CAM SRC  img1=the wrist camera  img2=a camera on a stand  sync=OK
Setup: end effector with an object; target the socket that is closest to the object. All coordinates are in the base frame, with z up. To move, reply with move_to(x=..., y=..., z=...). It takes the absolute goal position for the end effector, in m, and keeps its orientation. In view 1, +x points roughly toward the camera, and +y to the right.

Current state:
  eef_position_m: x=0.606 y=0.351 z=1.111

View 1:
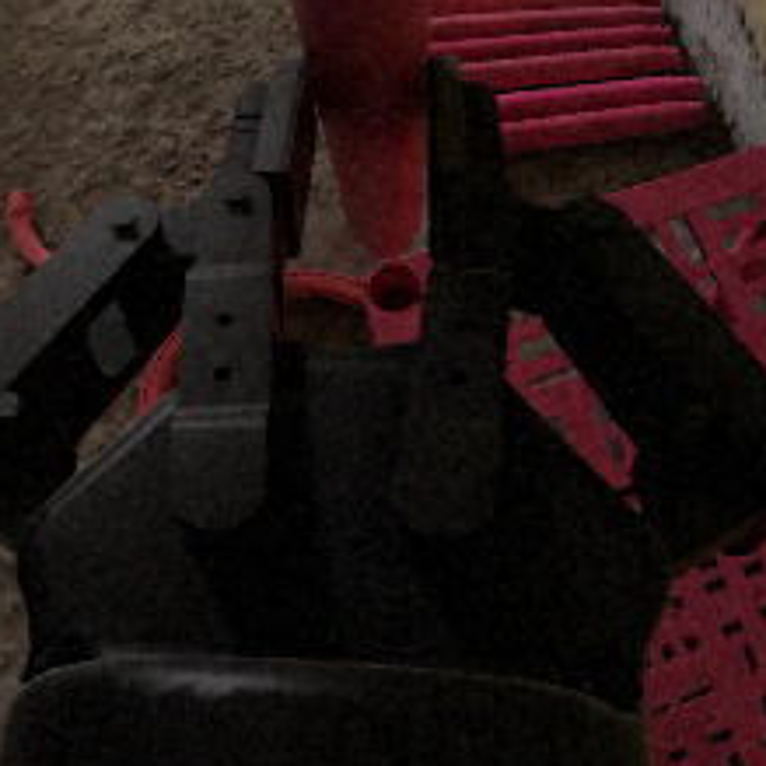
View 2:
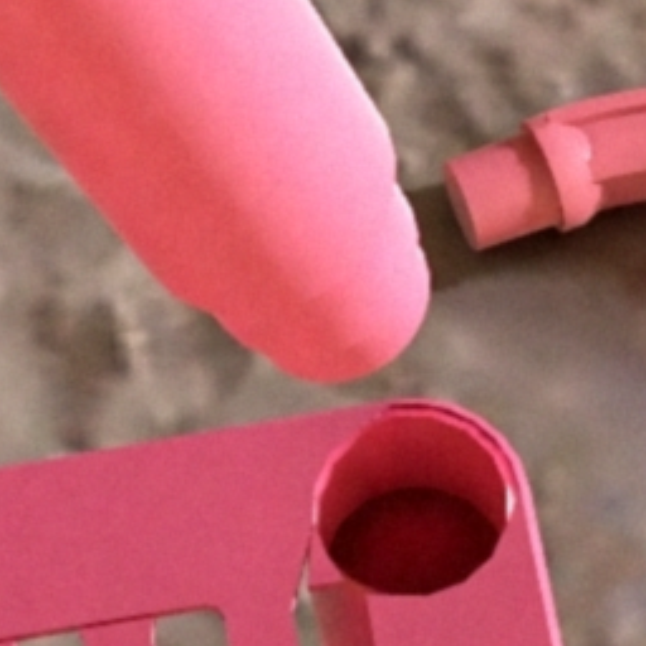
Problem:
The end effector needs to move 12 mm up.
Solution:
move_to(x=0.606, y=0.351, z=1.123)
